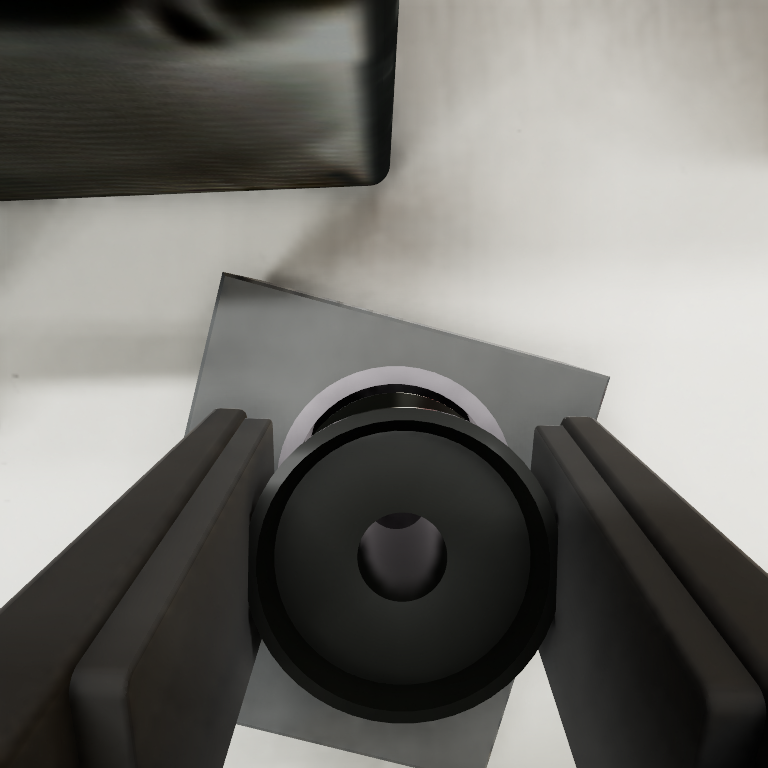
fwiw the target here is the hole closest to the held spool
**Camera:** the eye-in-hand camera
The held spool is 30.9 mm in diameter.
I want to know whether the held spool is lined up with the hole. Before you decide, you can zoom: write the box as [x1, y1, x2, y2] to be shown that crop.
[180, 260, 550, 630]
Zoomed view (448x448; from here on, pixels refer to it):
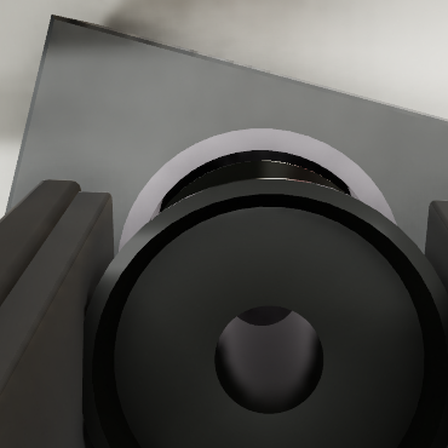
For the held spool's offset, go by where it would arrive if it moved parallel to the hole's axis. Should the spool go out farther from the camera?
No
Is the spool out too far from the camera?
Yes
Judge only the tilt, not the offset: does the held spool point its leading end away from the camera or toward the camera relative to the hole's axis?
away
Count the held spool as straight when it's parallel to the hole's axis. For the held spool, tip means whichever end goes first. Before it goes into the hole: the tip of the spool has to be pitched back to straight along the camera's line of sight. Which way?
Toward the lens
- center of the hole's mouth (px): (260, 270)
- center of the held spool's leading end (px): (261, 283)
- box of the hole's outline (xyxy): [139, 150, 382, 386]
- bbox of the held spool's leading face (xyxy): [138, 160, 384, 404]
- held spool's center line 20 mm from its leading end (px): (265, 325)
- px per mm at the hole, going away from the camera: 7.5
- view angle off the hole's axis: 16 degrees
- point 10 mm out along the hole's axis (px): (262, 295)
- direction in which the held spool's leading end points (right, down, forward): [0.00, -0.03, 1.00]
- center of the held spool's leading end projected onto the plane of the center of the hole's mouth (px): (260, 276)
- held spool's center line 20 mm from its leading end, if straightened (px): (266, 344)
